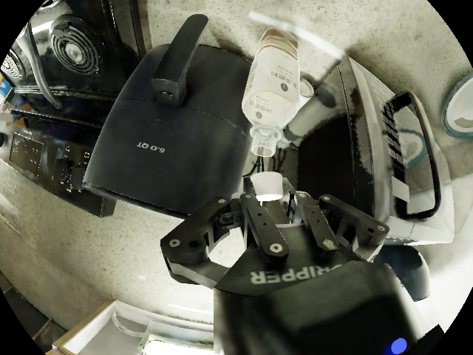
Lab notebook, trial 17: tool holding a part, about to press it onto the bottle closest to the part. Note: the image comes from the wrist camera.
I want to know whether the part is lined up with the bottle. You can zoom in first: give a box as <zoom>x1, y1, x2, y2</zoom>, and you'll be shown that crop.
<zoom>220, 120, 320, 220</zoom>
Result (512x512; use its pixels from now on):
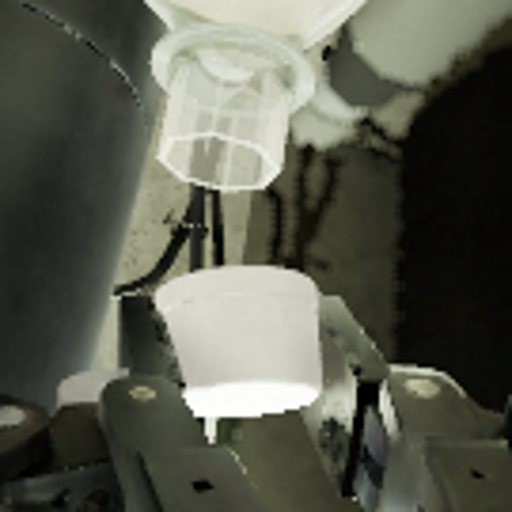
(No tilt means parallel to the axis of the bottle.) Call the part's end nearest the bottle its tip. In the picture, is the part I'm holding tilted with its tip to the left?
Yes
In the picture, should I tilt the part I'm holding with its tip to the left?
No
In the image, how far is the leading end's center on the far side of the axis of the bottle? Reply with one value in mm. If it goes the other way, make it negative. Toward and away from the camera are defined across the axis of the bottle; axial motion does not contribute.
-0.2
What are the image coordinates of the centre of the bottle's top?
[218, 163]
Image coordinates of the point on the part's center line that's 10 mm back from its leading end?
[238, 347]
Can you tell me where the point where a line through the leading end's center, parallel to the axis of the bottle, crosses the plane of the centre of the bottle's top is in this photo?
[254, 168]
